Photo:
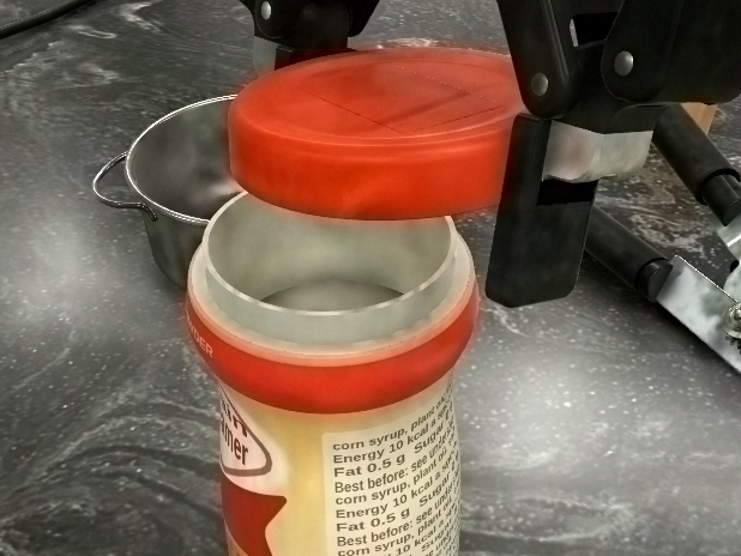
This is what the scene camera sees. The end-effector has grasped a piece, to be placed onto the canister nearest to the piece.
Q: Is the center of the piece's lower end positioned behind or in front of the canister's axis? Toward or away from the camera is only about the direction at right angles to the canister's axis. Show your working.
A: Leading end at (398, 154), canister at (329, 235)
Gap along the axis ≈ 30.6 mm
Pushed straight on, it lands at (396, 268)
Its miss has a component of 33.9 px toward the viewer
Scale that way ≈ 2.33 px/mm
Offset = 33.9 / 2.33 = 14.5 mm
So: In front
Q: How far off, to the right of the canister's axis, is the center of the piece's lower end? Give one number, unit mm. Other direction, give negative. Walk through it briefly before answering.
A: Leading end at (398, 154), canister at (329, 235)
Gap along the axis ≈ 30.6 mm
Pushed straight on, it lands at (396, 268)
Its miss has a component of 67.0 px to the right
Scale that way ≈ 4.06 px/mm
Offset = 67.0 / 4.06 = 16.5 mm
So: 16.5
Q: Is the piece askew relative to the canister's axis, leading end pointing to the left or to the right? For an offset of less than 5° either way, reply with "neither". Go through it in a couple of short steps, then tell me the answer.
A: Leading end at (398, 154)
10 mm back along its center line: (397, 109)
If it were straight, that would be at (398, 112)
The difference has a component of 1.3 px to the left
At about 4.63 px/mm, that's 1.3 / 4.63 = 0.3 mm
Its top leans asin(0.3 / 10) = 2° that way, so its leading end points to the right
So: neither
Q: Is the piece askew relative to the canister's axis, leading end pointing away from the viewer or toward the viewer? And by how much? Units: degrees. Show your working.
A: Leading end at (398, 154)
10 mm back along its center line: (397, 109)
If it were straight, that would be at (398, 112)
The difference has a component of 3.8 px away from the viewer
At about 2.24 px/mm, that's 3.8 / 2.24 = 1.7 mm
Its top leans asin(1.7 / 10) = 10° that way, so its leading end points toward the viewer
So: Toward, 10°
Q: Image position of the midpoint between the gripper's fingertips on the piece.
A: (402, 276)
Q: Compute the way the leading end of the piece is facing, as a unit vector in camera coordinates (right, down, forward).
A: [0.05, 0.82, 0.57]
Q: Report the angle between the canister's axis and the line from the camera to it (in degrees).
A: 56°
